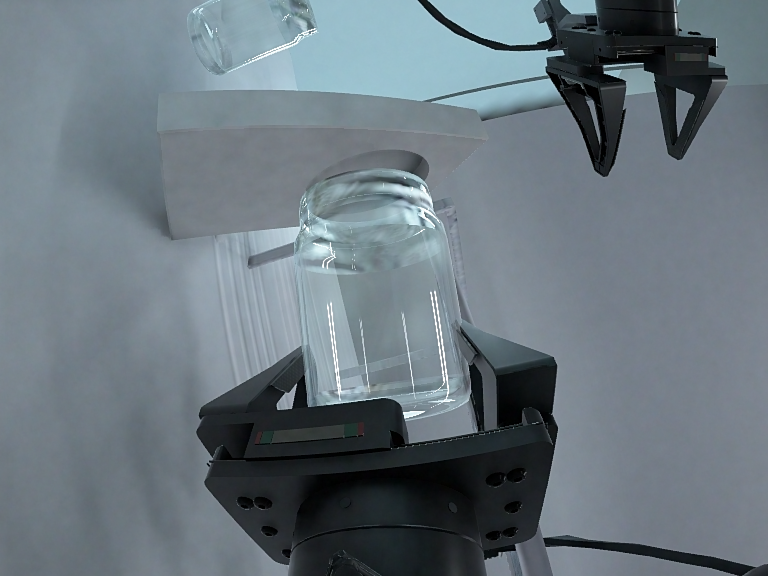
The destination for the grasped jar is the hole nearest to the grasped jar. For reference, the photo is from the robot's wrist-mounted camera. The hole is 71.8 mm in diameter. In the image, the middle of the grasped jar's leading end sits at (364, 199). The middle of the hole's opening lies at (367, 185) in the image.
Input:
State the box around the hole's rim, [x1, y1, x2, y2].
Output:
[304, 149, 429, 214]

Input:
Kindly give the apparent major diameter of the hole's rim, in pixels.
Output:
128

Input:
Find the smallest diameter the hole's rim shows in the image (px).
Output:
57

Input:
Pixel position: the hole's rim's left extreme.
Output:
(306, 203)

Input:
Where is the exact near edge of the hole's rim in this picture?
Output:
(359, 154)

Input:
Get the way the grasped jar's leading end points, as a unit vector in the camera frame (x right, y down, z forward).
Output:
[-0.13, -0.97, 0.21]

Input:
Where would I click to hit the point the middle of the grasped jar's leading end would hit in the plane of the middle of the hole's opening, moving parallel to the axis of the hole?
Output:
(359, 181)

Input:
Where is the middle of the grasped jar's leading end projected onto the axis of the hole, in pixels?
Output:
(372, 203)

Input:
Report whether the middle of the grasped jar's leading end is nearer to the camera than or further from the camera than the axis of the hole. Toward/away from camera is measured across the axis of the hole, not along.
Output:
Nearer

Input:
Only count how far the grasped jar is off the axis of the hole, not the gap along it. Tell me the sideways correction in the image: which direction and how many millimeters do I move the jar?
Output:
Right, 4 mm

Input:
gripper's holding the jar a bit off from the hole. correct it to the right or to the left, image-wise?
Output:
to the right

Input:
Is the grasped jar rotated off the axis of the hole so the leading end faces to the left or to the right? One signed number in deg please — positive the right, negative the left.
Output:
7.1

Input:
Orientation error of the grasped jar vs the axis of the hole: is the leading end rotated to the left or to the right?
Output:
Right
